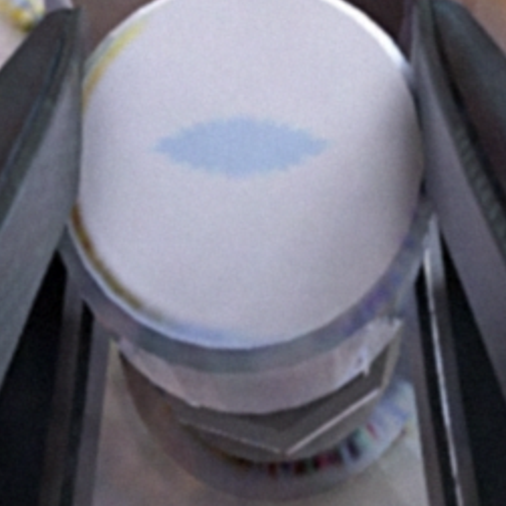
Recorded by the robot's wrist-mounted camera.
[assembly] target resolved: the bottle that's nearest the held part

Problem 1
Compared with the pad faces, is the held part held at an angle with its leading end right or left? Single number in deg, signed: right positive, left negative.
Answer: 2
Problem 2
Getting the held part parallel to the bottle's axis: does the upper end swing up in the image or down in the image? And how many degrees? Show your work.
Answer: Leading end at (254, 216)
10 mm back along its center line: (247, 181)
If it were straight, that would be at (248, 192)
The difference has a component of 11.3 px up in the image
At about 12.66 px/mm, that's 11.3 / 12.66 = 0.9 mm
Its upper end leans asin(0.9 / 10) = 5° that way, so its leading end points down in the image
Answer: Down, 5°
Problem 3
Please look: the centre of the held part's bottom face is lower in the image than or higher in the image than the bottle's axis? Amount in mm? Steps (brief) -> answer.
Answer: Leading end at (254, 216), bottle at (268, 287)
Gap along the axis ≈ 5.9 mm
Pushed straight on, it lands at (257, 229)
Its miss has a component of 57.7 px up in the image
Scale that way ≈ 11.61 px/mm
Offset = 57.7 / 11.61 = 5.0 mm
Answer: Higher, 5.0 mm
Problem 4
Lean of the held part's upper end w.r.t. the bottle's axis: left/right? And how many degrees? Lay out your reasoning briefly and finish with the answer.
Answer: Leading end at (254, 216)
10 mm back along its center line: (247, 181)
If it were straight, that would be at (248, 192)
The difference has a component of 1.7 px left
At about 12.03 px/mm, that's 1.7 / 12.03 = 0.1 mm
Its upper end leans asin(0.1 / 10) = 1° that way, so its leading end points right
Answer: Left, 1°
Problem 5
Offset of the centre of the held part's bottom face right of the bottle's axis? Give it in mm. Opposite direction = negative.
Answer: -1.1
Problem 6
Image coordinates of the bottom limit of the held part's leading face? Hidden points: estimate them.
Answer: (250, 415)
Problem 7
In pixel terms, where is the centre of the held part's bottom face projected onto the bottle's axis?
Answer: (266, 277)
